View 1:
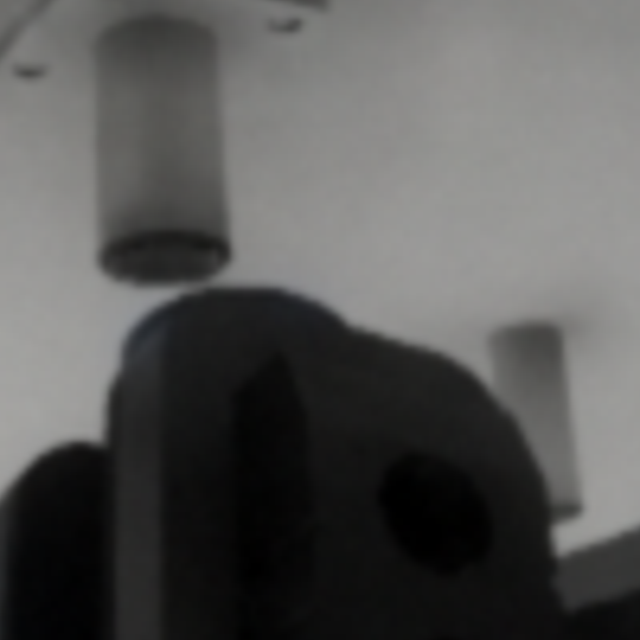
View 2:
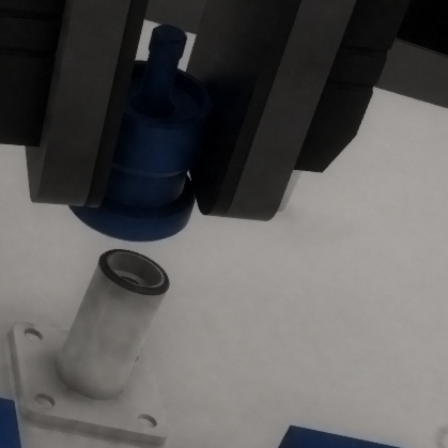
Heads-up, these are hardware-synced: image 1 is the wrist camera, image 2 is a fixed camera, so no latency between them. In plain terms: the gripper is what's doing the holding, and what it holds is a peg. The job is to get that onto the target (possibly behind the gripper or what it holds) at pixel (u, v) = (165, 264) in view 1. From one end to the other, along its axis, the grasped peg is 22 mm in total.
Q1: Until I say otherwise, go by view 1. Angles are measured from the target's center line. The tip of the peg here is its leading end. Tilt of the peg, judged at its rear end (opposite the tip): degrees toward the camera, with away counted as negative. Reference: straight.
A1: 13°
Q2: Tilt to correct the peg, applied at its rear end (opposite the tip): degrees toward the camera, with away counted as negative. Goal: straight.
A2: -13°
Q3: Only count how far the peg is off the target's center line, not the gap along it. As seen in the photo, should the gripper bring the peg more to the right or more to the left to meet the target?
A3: It should bring it more to the left.
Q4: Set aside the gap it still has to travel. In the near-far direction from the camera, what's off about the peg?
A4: It's too near the camera.
